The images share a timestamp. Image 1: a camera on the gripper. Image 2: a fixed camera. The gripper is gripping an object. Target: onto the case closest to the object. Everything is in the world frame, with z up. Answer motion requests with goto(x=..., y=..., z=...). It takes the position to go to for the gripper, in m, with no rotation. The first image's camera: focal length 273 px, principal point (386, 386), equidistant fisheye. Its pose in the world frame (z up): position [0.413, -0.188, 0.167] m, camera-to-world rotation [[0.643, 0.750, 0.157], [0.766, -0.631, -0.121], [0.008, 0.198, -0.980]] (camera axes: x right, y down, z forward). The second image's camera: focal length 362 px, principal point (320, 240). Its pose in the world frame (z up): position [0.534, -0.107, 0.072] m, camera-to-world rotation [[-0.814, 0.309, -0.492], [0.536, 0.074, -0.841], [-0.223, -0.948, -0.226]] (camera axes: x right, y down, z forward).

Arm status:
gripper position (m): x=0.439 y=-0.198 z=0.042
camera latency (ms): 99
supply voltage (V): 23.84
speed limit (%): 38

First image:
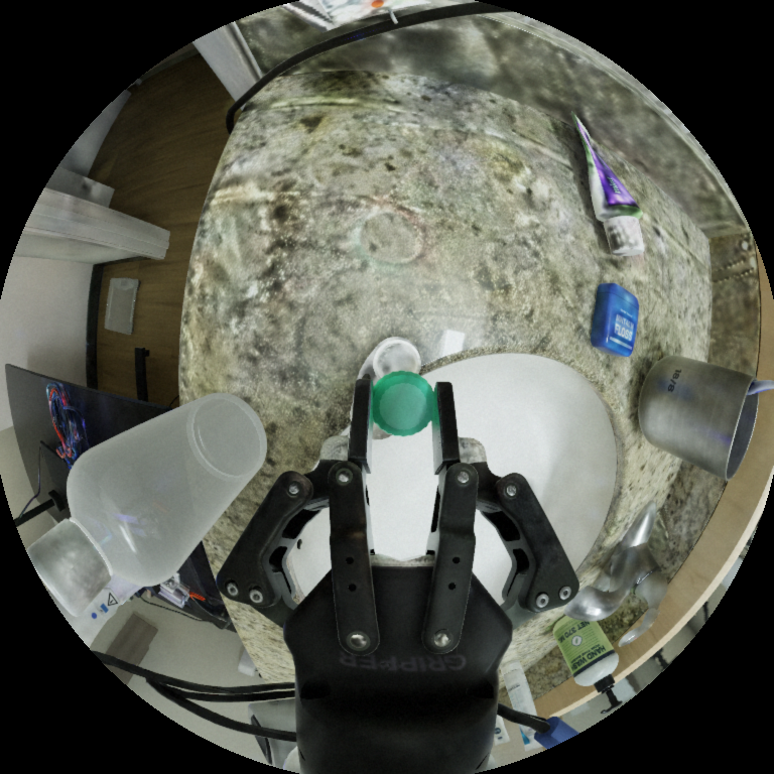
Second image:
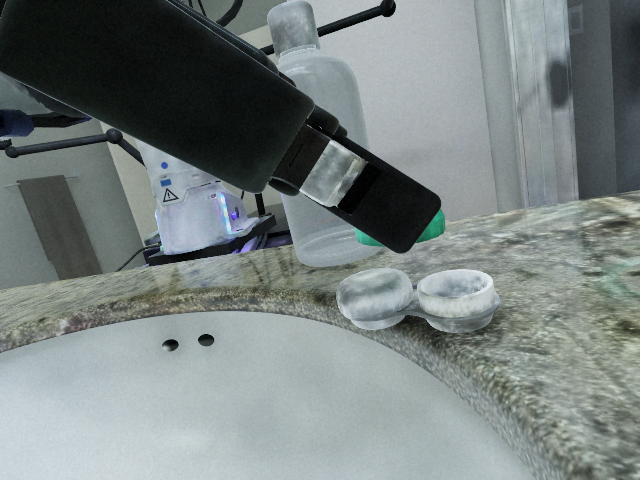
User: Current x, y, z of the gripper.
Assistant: x=0.439 y=-0.198 z=0.042

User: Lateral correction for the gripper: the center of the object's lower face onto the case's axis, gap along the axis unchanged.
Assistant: goto(x=0.425, y=-0.189, z=0.042)

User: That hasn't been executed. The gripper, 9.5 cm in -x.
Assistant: goto(x=0.344, y=-0.198, z=0.042)
